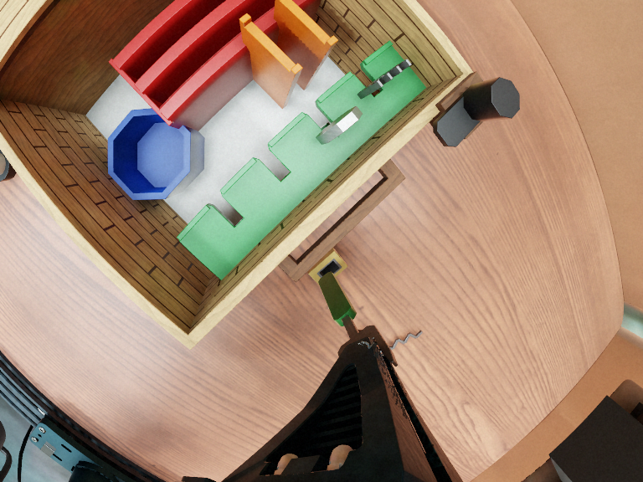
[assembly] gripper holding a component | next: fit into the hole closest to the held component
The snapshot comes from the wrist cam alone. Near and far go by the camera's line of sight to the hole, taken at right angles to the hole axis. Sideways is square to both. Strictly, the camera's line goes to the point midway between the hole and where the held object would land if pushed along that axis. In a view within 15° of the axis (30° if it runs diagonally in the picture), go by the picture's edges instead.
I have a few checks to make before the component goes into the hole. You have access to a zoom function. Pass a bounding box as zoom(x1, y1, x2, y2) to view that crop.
zoom(270, 220, 370, 320)
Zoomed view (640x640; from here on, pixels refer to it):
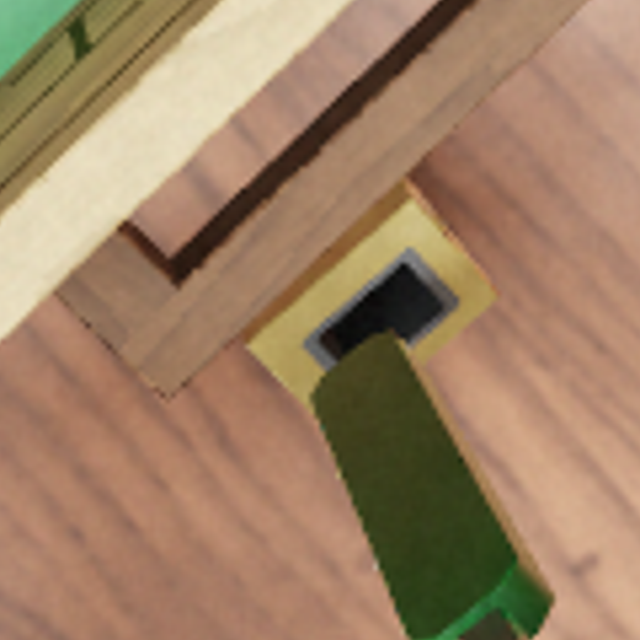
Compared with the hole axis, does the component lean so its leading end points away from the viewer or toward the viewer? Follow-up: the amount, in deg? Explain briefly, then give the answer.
If it were straight, the component would be seen about 24° from end-on
It's seen about 23° from end-on
Its back end leans 24 - 23 = 1° toward the viewer, so its leading end points away from the viewer
Answer: away, 1°
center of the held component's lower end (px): (362, 373)
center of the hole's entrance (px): (381, 323)
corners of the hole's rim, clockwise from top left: (315, 339), (404, 260), (447, 307), (358, 385)
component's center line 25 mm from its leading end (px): (405, 462)
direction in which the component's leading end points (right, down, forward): [-0.16, -0.24, 0.96]
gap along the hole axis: 15.1 mm
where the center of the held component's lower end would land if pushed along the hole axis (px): (338, 328)
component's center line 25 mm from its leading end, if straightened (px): (409, 462)
